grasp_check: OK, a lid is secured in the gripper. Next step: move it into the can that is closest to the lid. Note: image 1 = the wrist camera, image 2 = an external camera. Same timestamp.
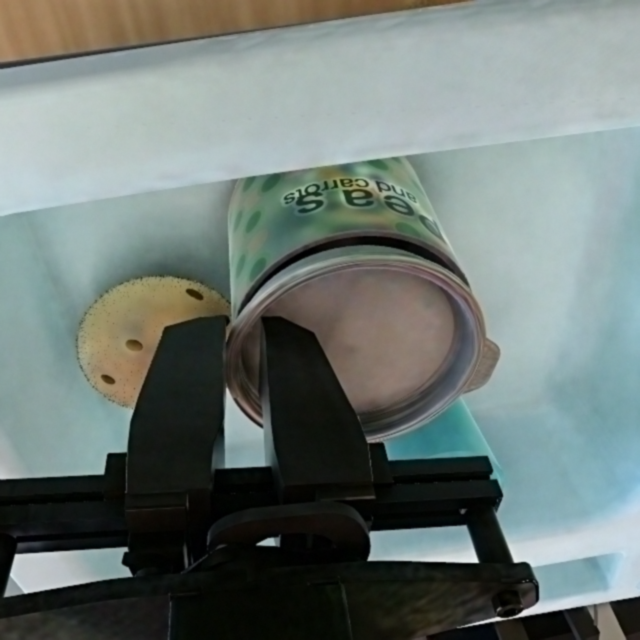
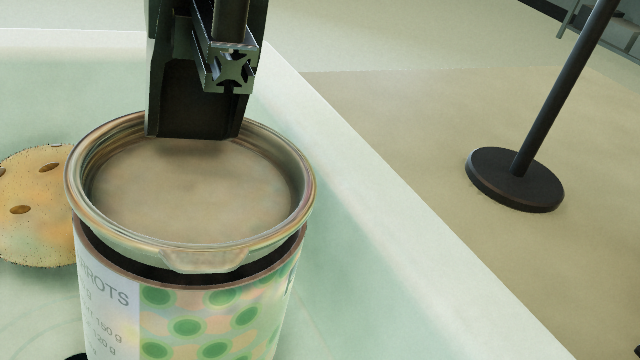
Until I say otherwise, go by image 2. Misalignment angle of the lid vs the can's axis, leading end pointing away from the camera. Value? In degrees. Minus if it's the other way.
0

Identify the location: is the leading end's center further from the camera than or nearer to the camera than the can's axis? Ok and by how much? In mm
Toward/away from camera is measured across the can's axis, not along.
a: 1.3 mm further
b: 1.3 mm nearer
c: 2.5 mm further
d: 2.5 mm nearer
a

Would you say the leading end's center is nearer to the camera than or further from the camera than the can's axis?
further
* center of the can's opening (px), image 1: (354, 332)
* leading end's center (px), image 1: (351, 339)
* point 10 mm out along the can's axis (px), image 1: (361, 359)
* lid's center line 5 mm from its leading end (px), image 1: (354, 352)
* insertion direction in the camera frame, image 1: [-0.12, -0.64, 0.75]
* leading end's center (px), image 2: (196, 193)
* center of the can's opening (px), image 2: (196, 203)
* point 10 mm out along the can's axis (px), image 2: (199, 174)
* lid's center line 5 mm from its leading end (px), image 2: (197, 179)
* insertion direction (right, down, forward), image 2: [-0.21, 0.79, 0.57]
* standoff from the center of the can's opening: 2.4 mm
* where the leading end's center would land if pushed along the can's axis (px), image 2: (196, 200)
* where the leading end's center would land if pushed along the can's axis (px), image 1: (349, 333)

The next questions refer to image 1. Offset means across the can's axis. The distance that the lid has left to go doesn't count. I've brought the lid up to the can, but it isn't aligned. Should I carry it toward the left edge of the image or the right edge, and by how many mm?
The right edge, 1.3 mm

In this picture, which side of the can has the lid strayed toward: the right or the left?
It has strayed toward the left.
